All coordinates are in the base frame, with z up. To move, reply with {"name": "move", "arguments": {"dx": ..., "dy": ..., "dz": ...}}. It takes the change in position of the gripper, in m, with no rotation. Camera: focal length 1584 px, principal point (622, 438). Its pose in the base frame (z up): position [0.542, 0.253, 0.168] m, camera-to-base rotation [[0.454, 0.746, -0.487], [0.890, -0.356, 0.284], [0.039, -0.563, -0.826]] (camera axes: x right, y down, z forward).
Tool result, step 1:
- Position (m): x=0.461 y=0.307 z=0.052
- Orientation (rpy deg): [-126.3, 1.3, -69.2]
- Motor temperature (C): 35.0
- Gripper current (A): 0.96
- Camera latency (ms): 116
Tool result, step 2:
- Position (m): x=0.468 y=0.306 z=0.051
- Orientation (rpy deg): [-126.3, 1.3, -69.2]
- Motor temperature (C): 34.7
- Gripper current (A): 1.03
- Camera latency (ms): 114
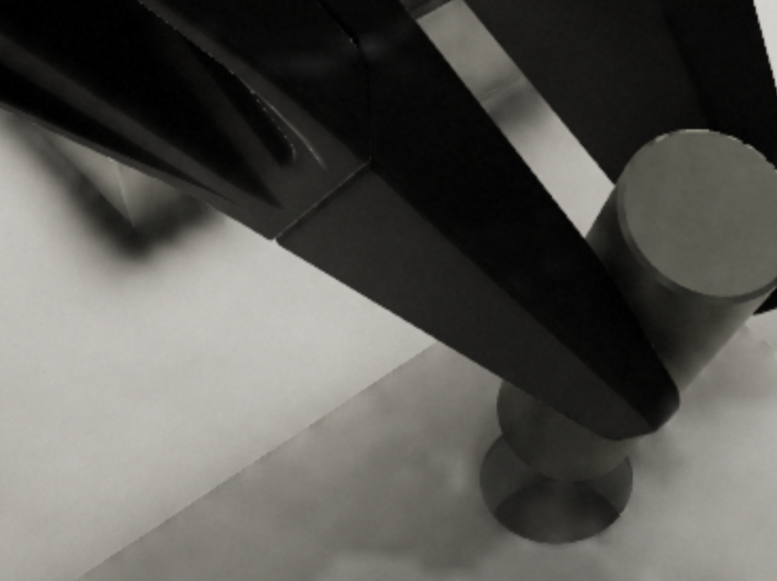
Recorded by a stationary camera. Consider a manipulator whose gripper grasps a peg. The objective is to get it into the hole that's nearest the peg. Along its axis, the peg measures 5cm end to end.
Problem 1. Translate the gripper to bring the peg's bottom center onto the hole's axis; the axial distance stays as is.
{"name": "move", "arguments": {"dx": 0.005, "dy": -0.004, "dz": 0.000}}

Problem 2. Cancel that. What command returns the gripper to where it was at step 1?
{"name": "move", "arguments": {"dx": -0.007, "dy": 0.001, "dz": 0.001}}
